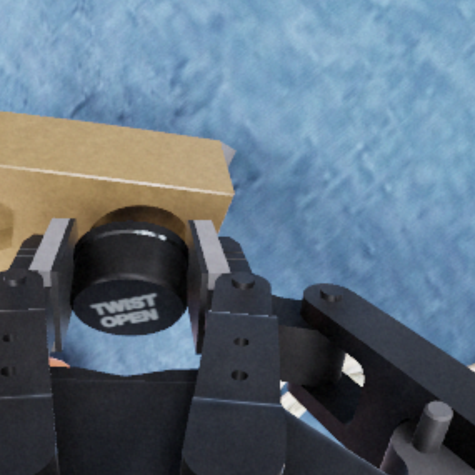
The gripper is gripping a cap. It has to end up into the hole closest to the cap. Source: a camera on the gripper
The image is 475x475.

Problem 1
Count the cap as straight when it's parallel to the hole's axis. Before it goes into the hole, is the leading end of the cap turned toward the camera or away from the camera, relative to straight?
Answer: toward
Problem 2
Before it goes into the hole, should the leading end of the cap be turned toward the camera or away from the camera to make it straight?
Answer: away
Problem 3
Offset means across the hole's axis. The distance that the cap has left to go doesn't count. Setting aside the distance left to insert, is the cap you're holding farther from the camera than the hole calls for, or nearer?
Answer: Nearer
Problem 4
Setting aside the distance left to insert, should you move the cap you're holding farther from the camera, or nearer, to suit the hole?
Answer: Farther
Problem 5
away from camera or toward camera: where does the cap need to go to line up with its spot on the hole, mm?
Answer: away from camera, 14 mm
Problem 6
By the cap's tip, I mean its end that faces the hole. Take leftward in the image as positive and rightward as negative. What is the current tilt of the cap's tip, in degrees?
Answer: -4°
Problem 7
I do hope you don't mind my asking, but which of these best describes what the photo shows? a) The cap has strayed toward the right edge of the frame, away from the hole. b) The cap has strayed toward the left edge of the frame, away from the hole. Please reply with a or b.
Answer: b
